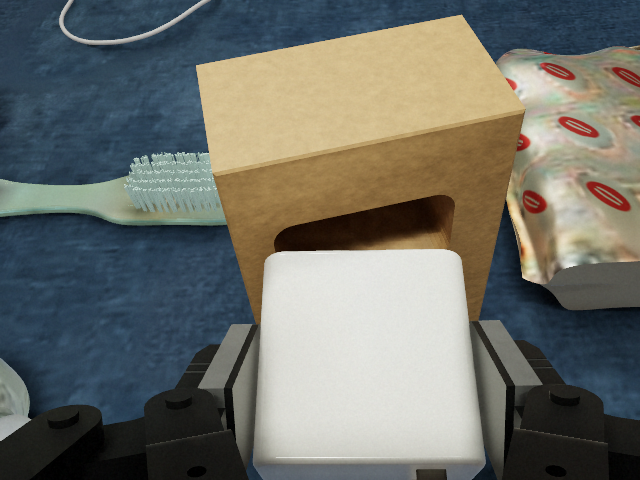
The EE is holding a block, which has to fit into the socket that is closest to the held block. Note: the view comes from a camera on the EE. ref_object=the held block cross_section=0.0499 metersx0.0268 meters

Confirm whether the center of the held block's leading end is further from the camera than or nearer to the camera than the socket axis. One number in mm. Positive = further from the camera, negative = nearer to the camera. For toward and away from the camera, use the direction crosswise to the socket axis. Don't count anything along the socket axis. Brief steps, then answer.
Leading end at (361,273), socket at (366,243)
Gap along the axis ≈ 11.8 mm
Pushed straight in, it lands at (350,239)
Its miss has a component of 7.8 px nearer to the camera
Scale that way ≈ 2.22 px/mm
Offset = 7.8 / 2.22 = 3.5 mm
So: -3.5
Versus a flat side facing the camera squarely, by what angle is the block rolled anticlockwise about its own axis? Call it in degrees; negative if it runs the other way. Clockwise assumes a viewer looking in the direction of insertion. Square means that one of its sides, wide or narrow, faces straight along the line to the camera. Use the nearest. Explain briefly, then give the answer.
Across its leading end, its midline runs from (267,274) to (456,271)
Square to the camera, that would run from (268,275) to (457,270)
So it's rolled about 2° clockwise
So: -2
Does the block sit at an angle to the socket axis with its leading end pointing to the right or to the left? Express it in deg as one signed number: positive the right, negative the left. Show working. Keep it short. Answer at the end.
Leading end at (361,273)
50 mm back along its center line: (367,471)
If it were straight, that would be at (420,454)
The difference has a component of 57.4 px to the left
At about 4.55 px/mm, that's 57.4 / 4.55 = 12.6 mm
Its back end leans asin(12.6 / 50) = 15° that way, so its leading end points to the right
So: +15
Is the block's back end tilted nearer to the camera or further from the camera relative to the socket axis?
further
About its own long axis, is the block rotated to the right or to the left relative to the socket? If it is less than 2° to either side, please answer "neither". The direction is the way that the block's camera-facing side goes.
neither
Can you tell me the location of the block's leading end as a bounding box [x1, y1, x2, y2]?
[261, 246, 464, 295]
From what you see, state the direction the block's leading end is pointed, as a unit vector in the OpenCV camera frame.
[0.01, -0.86, 0.50]
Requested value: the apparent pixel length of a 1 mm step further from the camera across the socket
2.2
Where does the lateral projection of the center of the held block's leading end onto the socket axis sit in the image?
(377,275)
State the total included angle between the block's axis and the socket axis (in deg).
16
